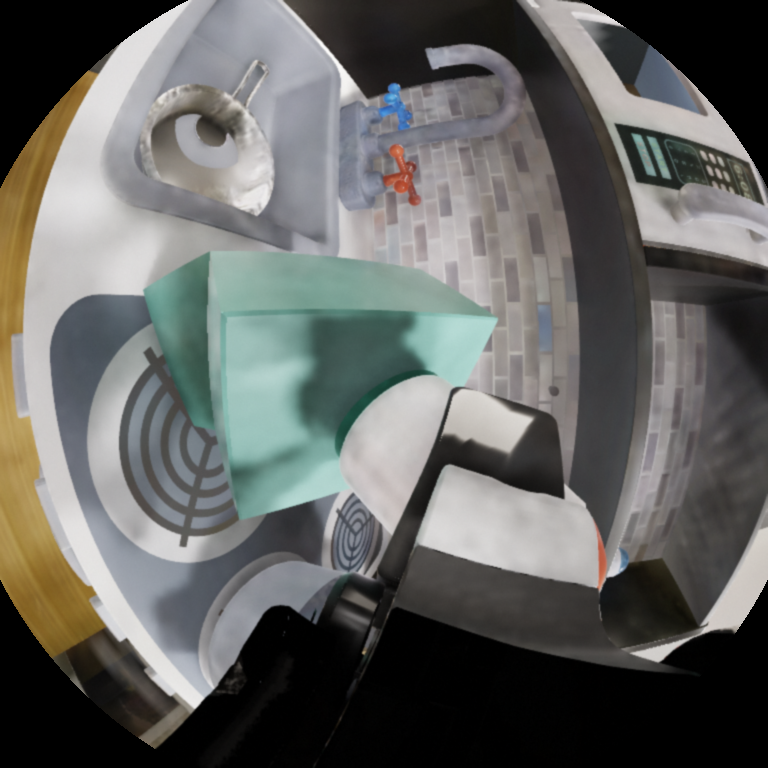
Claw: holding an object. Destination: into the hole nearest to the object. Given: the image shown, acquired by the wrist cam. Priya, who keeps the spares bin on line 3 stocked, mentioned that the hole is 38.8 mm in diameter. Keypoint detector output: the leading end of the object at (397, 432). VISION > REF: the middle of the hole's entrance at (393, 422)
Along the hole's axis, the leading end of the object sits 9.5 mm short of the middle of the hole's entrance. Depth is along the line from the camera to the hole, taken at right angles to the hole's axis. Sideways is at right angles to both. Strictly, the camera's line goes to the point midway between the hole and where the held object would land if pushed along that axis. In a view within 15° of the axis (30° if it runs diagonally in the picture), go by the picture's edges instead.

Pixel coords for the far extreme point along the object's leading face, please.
(416, 455)
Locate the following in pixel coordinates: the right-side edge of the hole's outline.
(442, 382)
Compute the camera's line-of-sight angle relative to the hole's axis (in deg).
60.2°
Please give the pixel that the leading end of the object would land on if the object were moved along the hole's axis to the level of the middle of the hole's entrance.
(378, 408)
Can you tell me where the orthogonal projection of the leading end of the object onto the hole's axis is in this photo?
(410, 444)
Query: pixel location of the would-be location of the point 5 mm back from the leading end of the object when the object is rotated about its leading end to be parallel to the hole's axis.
(408, 446)
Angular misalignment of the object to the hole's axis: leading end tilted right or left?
Left
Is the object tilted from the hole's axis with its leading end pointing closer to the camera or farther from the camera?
Farther
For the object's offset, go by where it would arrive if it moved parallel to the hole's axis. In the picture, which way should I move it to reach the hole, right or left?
right
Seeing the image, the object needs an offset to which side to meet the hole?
The right
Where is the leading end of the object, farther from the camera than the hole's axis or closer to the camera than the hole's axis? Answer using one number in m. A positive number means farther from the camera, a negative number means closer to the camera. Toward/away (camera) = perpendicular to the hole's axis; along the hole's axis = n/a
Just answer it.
-0.0110
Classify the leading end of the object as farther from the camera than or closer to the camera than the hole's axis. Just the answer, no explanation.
Closer
